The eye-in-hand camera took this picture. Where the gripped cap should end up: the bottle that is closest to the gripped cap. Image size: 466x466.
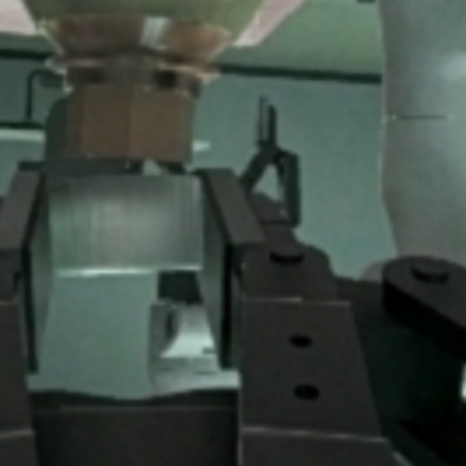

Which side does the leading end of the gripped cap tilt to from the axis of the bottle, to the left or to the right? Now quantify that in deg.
left, 6.4°

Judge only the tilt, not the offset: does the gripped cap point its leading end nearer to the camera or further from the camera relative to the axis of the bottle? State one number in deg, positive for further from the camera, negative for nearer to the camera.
6.8

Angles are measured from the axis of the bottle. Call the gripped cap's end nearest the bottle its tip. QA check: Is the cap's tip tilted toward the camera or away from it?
The tip is tilted 6.8° away from the camera.

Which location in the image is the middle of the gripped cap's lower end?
(125, 183)

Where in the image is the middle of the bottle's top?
(128, 160)

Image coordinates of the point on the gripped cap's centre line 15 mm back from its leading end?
(128, 264)

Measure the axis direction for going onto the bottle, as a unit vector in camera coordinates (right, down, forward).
[0.07, -1.00, 0.06]

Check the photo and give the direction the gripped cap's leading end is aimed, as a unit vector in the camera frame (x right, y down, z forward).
[-0.04, -0.98, 0.18]

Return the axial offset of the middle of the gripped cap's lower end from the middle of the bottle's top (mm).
4 mm

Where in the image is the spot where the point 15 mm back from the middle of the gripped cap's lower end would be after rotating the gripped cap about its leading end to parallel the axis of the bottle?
(119, 263)

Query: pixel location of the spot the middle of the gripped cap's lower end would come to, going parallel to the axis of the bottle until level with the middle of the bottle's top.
(126, 160)
